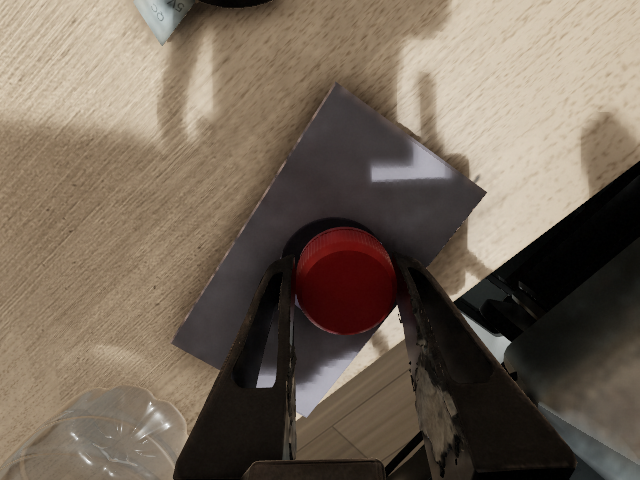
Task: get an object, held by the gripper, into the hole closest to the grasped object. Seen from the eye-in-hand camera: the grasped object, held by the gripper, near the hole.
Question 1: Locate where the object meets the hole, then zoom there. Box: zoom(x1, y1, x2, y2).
zoom(280, 180, 510, 410)
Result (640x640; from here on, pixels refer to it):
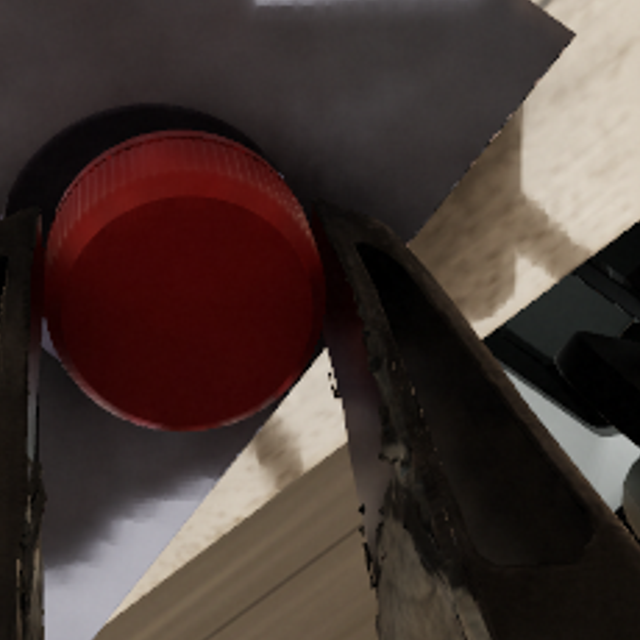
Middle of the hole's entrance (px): x=149, y=251
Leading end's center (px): x=177, y=254
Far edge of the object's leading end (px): x=192, y=369
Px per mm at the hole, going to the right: 8.3
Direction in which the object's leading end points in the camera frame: [0.00, -0.29, 0.96]
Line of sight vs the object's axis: 22°
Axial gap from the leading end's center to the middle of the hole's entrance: 1.5 mm
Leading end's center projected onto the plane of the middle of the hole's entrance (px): x=176, y=249
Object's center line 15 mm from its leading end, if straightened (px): x=185, y=306
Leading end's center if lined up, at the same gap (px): x=149, y=255
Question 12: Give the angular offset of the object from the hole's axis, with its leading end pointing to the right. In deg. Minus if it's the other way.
0
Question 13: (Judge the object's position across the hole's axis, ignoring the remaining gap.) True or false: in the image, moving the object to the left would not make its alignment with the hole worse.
True
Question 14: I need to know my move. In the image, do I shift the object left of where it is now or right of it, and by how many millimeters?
Left of it, 3.3 mm
